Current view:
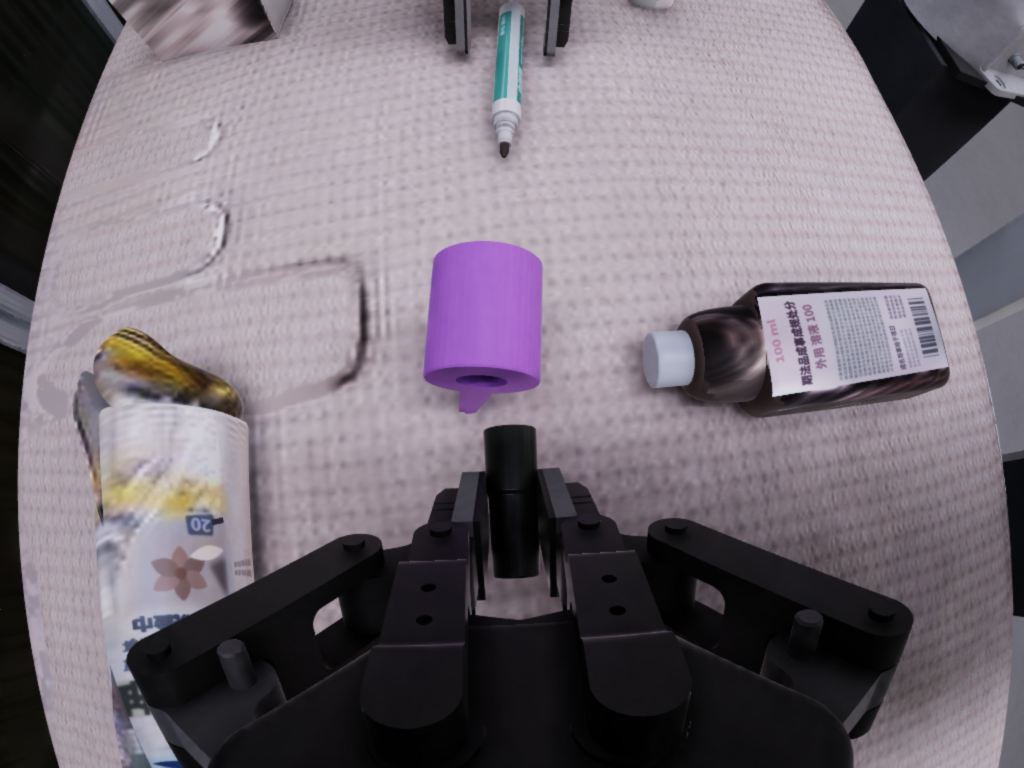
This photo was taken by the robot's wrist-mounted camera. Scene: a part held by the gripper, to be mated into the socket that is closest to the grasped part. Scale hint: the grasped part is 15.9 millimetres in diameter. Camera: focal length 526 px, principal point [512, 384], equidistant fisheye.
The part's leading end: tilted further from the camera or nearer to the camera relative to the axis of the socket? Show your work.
If it were straight, the part would be seen about 82° from end-on
It's seen about 79° from end-on
Its rear end leans 82 - 79 = 3° nearer to the camera, so its leading end points further from the camera
Answer: Further

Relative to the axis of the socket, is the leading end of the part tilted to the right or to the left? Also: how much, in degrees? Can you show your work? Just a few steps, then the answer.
Leading end at [509, 429]
30 mm back along its center line: [514, 530]
If it were straight, that would be at [505, 530]
The difference has a component of 8.4 px to the right
At about 3.42 px/mm, that's 8.4 / 3.42 = 2.5 mm
Its rear end leans asin(2.5 / 30) = 5° that way, so its leading end points to the left
Answer: 5 degrees left

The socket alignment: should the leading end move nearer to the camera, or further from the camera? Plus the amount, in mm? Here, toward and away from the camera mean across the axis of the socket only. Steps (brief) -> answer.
Leading end at [509, 429], socket at [481, 381]
Gap along the axis ≈ 16.2 mm
Pushed straight in, it lands at [511, 377]
Its miss has a component of 5.5 px nearer to the camera
Scale that way ≈ 0.74 px/mm
Offset = 5.5 / 0.74 = 7.4 mm
Answer: 7.4 mm further
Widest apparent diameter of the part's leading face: 53 px
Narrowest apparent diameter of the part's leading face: 10 px
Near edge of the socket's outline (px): [481, 375]
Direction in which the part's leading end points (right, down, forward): [-0.05, -0.96, 0.28]
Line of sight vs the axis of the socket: 77 degrees
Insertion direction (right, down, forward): [0.04, -0.97, 0.22]
